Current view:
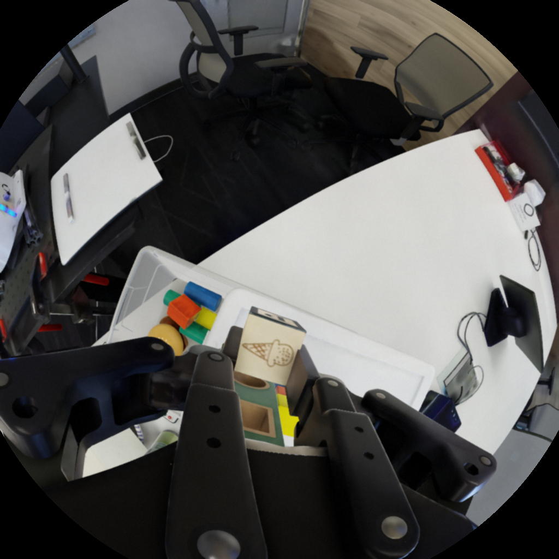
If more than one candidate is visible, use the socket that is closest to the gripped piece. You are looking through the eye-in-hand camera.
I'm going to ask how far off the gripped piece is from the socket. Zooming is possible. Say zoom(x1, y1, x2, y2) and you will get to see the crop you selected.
zoom(180, 300, 360, 480)
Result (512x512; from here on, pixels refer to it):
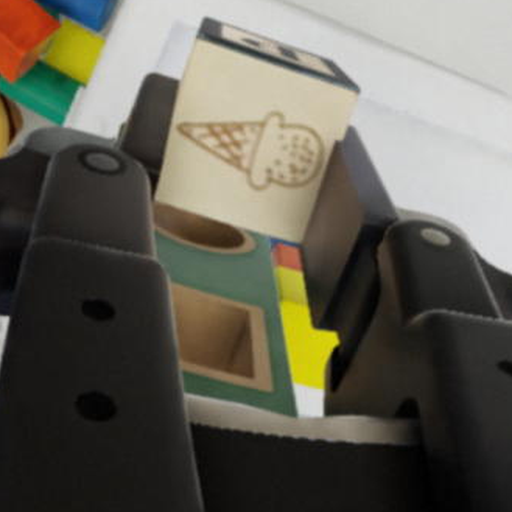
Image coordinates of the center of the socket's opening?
(177, 320)
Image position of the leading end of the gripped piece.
(222, 194)
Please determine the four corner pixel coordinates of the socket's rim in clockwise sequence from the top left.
(115, 269), (250, 310), (254, 379), (85, 329)
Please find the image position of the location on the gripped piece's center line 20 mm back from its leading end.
(256, 102)
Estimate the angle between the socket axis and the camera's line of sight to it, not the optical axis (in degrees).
62.5
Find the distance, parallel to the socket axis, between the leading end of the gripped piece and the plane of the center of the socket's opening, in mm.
28.6 mm
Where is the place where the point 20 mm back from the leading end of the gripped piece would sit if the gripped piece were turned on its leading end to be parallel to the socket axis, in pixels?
(253, 99)
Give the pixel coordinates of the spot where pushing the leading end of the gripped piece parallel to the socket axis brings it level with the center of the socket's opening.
(181, 316)
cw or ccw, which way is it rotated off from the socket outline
ccw
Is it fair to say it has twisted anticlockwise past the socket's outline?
Yes
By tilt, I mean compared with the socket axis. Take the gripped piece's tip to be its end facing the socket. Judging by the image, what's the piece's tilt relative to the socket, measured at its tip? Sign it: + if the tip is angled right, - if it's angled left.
-1.9°
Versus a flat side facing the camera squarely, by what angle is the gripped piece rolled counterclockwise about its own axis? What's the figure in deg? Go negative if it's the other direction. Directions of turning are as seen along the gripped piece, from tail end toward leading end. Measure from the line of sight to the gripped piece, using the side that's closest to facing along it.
+6.9
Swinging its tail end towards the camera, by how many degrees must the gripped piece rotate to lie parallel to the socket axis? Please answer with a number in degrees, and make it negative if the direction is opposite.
-5.8
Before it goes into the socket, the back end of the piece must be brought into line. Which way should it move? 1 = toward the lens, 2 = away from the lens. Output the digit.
2
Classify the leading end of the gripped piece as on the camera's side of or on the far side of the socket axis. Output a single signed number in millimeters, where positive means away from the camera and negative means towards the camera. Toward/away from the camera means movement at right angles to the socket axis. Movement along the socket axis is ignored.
+2.8
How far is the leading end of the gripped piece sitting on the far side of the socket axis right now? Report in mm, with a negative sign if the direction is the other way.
+2.8
